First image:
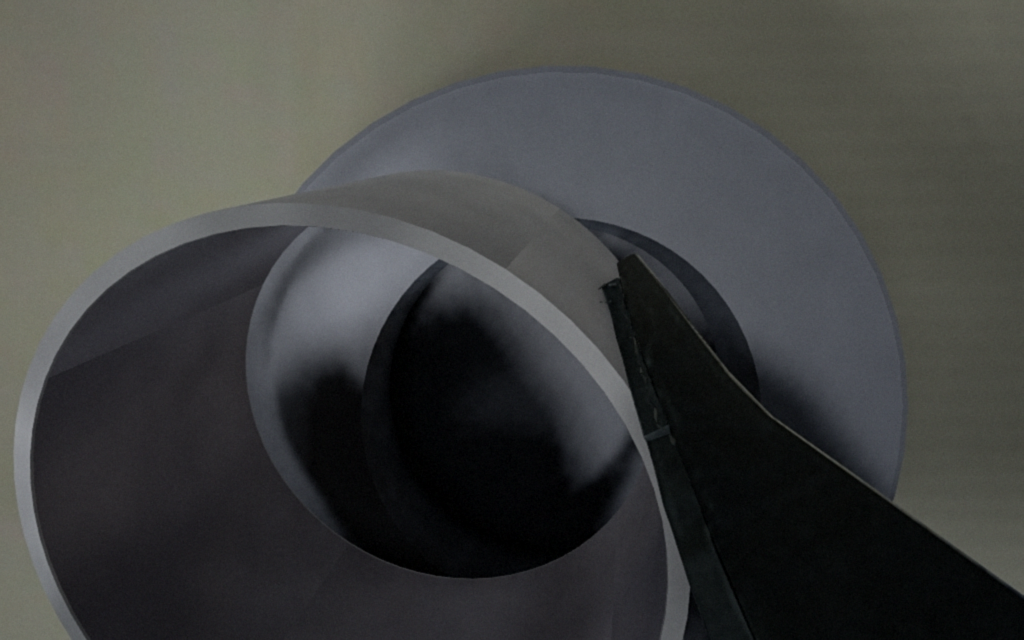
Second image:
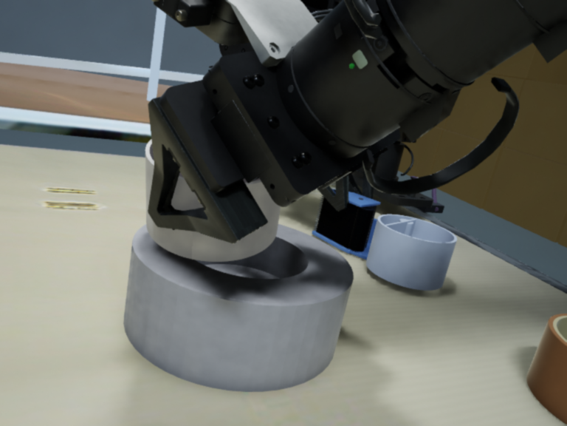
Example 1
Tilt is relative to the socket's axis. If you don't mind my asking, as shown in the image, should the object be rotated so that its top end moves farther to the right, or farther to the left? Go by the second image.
Its top end should move 4° farther to the right.
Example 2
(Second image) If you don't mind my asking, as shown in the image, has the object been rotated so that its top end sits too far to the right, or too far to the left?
Its top end sits 4° too far to the left.
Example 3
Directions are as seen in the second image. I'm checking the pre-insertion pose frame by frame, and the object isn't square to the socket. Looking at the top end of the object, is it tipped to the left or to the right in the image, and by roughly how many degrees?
To the left, about 4°
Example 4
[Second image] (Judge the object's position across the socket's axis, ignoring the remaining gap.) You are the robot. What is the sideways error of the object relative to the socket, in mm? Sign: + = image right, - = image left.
-23 mm
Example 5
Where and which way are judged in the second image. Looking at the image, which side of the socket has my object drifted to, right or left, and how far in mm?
Left, 23 mm
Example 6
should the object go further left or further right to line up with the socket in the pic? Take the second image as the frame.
further right
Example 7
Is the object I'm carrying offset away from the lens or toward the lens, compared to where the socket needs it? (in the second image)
It's offset toward the lens.
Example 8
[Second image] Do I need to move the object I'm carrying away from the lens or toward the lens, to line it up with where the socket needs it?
I need to move it away from the lens.
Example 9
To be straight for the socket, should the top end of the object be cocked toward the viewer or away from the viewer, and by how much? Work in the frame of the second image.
Away from the viewer, 14°
